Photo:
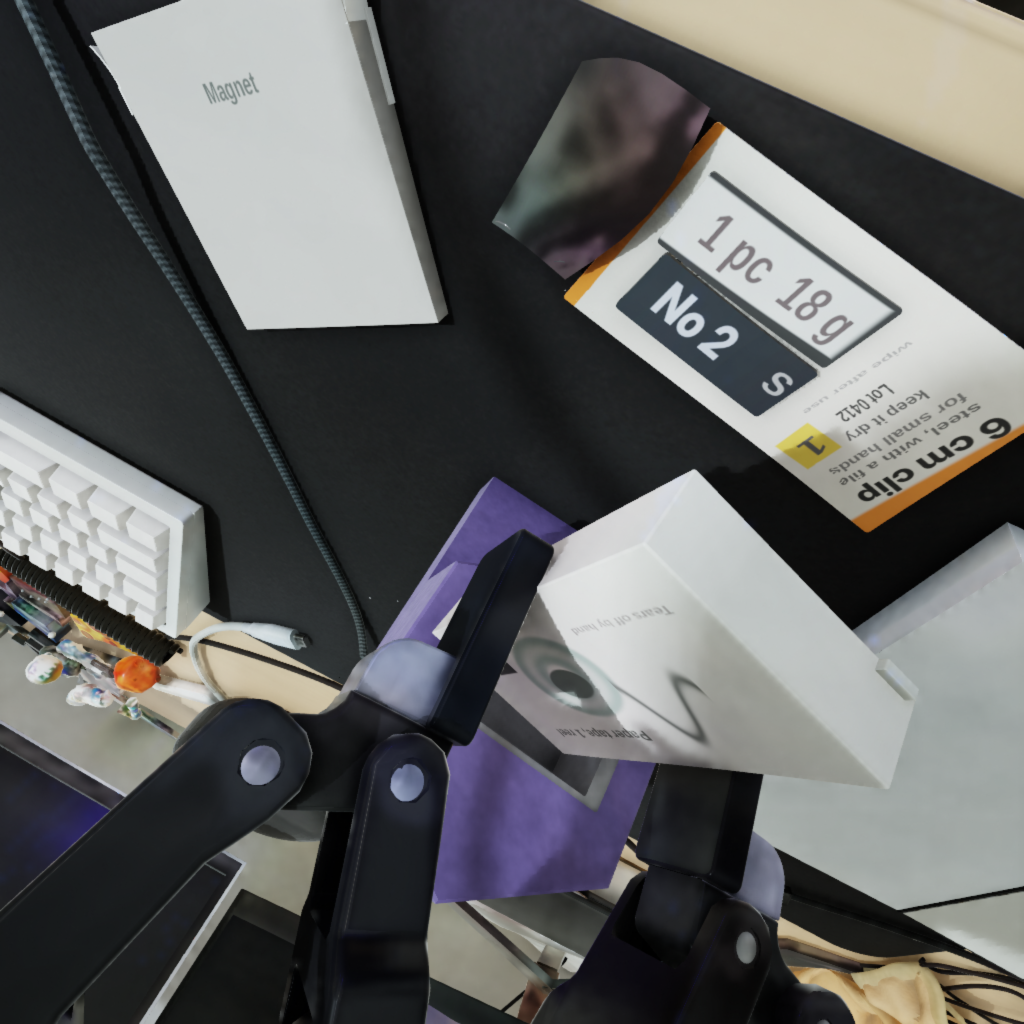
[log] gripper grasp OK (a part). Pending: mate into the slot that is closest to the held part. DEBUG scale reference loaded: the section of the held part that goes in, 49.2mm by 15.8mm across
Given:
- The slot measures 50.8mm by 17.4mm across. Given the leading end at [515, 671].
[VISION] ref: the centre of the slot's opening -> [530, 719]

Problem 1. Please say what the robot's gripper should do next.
Turn the part 6° counterclockwise, as seen from its tail end. Move the part 13 mm down in the image and 7 mm away from the camera. Then push it straight in.
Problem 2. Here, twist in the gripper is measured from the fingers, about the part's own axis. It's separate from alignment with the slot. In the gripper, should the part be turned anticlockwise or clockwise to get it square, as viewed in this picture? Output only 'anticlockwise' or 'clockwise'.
anticlockwise
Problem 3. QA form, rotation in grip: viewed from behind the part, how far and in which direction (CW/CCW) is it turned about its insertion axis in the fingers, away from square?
12° CW
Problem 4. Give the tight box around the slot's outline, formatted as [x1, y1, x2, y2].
[443, 641, 609, 797]
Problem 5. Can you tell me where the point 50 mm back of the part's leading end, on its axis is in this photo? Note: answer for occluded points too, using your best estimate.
[618, 655]
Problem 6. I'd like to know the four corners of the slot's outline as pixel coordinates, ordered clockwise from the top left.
[476, 641], [609, 740], [585, 797], [443, 695]
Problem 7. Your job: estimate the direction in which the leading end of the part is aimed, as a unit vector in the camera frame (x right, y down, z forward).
[-0.41, 0.30, 0.86]
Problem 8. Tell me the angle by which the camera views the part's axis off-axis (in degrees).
25°
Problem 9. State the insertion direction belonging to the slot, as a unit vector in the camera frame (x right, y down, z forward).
[-0.42, 0.31, 0.85]
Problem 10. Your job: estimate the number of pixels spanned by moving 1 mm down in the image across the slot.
3.7
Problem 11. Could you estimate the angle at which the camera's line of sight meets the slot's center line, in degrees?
27°
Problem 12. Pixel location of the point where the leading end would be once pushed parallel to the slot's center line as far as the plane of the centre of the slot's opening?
[503, 673]
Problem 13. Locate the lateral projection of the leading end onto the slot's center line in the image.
[544, 719]
